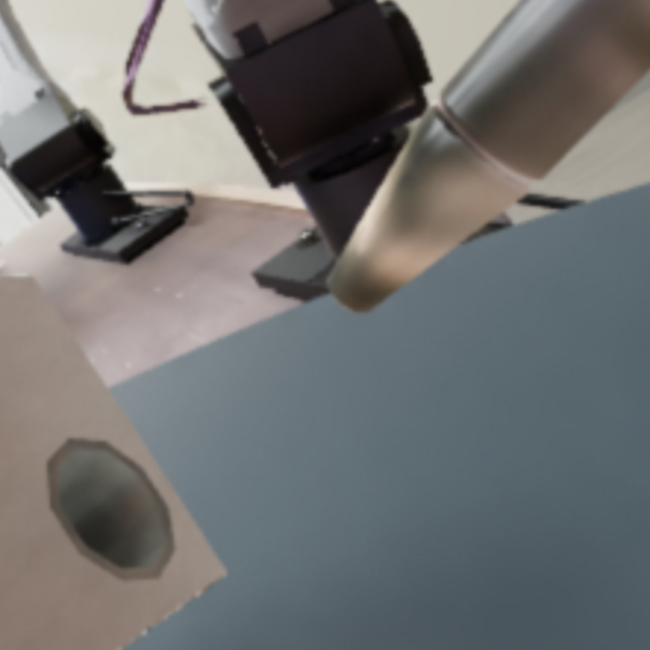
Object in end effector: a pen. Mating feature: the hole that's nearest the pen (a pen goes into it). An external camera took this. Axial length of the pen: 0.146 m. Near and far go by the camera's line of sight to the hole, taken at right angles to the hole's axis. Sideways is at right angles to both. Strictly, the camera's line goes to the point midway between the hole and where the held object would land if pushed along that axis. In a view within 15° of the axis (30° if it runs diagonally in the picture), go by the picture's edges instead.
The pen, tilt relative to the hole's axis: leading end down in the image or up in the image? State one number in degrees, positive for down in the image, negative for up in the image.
11
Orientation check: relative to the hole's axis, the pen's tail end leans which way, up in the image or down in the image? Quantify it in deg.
Up, 11 degrees
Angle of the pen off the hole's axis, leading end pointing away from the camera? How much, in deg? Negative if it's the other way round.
11
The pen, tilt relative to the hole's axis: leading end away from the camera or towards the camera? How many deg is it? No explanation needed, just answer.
Away, 11 degrees
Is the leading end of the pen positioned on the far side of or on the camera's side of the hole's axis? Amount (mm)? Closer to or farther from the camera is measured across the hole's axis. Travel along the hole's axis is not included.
Far side, 2 mm
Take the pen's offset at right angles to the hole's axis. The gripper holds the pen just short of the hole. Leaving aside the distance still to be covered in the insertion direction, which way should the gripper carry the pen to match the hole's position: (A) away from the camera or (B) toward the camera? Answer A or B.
B
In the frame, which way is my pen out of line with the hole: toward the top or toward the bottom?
top
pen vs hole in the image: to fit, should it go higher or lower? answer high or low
low
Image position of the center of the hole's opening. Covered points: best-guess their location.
(113, 507)
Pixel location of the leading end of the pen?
(345, 297)
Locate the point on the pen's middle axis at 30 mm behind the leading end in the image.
(596, 20)
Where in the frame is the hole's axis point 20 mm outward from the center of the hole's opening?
(266, 393)
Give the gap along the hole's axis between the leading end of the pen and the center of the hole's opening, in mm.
30 mm
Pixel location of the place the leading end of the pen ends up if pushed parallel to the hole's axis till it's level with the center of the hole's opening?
(107, 478)
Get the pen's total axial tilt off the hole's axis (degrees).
15 degrees
